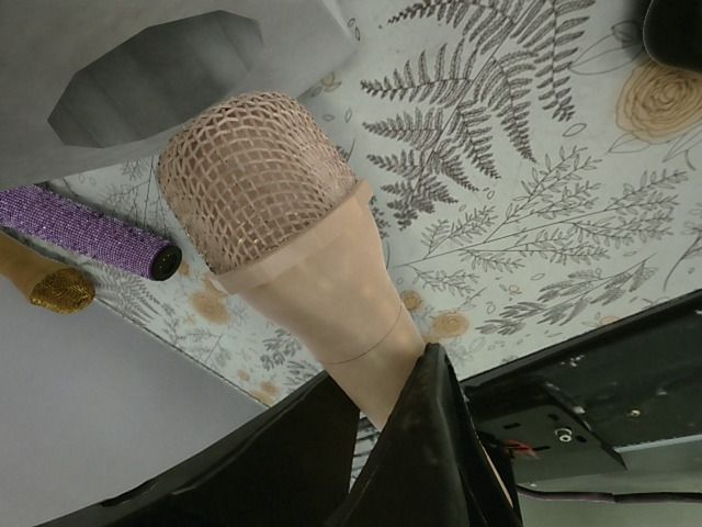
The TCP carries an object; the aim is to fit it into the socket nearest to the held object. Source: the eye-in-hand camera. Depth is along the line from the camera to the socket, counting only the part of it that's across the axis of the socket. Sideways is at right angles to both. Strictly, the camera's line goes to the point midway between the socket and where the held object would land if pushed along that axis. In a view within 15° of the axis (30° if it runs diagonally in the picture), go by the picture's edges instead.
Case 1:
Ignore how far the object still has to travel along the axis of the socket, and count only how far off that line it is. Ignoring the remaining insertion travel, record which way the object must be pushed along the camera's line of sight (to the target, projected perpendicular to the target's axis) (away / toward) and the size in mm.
Away, 4.4 mm

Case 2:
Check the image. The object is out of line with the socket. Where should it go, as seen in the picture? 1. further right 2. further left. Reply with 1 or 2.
2

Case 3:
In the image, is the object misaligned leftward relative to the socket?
No
